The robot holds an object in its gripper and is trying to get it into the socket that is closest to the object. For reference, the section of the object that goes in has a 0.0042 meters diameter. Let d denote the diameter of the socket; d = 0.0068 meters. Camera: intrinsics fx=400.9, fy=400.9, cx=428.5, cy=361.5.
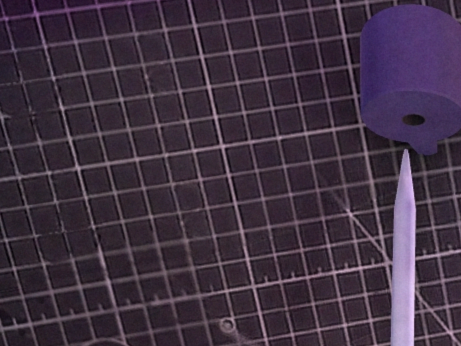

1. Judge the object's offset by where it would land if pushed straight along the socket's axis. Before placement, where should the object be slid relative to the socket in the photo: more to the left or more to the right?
It should be slid more to the right.
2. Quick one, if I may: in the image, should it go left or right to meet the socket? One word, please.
right
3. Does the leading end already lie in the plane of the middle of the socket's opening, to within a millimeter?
no
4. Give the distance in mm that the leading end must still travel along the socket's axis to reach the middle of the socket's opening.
10.4 mm
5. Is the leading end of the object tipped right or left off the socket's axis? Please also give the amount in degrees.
right, 1°
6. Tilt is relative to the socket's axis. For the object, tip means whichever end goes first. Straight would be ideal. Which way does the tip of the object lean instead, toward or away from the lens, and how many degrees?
Away from the lens, 14°
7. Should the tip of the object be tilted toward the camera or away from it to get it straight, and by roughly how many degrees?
Toward the camera, 14°
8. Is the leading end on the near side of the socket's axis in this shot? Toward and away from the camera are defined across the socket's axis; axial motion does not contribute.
yes
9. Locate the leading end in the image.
(406, 150)
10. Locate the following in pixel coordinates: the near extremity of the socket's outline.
(413, 114)
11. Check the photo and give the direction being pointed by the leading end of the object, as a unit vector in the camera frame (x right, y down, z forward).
[0.01, -0.99, 0.15]
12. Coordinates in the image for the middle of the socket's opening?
(413, 120)
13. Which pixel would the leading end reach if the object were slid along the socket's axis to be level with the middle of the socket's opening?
(406, 112)
